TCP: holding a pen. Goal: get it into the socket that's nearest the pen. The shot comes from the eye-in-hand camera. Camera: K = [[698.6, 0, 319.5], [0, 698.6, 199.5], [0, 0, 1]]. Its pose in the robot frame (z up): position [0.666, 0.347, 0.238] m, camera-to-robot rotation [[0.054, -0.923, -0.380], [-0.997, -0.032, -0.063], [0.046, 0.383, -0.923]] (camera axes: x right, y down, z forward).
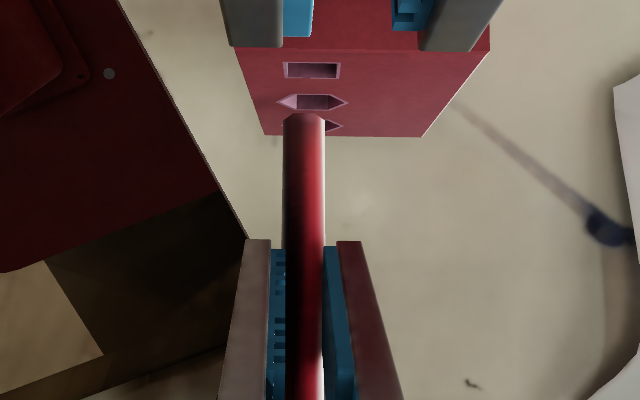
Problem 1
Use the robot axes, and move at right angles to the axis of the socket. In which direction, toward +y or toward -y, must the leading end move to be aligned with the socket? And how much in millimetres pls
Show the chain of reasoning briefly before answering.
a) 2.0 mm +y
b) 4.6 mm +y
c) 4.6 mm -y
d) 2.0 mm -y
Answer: Move to the right ≈ 2.0 mm, along [0.03, -1.00, 0.03]
Move further from the camera ≈ 0.1 mm, along [-0.48, -0.05, -0.88]
y: 2.0 × -1.0 + 0.1 × -0.05 = -2.0 mm
So: d
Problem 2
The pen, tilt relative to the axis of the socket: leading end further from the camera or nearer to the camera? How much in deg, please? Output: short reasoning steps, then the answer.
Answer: If it were straight, the pen would be seen about 77° from end-on
It's seen about 67° from end-on
Its back end leans 77 - 67 = 10° nearer to the camera, so its leading end points further from the camera
So: 10° further
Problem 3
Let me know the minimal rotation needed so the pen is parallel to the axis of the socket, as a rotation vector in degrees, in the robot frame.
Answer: [0, -10, 0]
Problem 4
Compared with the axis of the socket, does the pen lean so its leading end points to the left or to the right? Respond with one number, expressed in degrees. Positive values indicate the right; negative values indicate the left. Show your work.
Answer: Leading end at [303, 113]
50 mm back along its center line: [303, 313]
If it were straight, that would be at [300, 314]
The difference has a component of 2.4 px to the right
At about 4.22 px/mm, that's 2.4 / 4.22 = 0.6 mm
Its back end leans asin(0.6 / 50) = 1° that way, so its leading end points to the left
So: -1
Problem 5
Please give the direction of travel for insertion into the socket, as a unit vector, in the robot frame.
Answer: [0.88, 0.01, -0.48]
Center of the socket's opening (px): [312, 102]
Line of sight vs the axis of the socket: 76°
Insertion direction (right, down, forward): [0.01, -0.99, 0.11]
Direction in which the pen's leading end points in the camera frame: [0.00, -0.96, 0.28]
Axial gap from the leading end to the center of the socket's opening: 2.8 mm
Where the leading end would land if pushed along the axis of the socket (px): [304, 102]
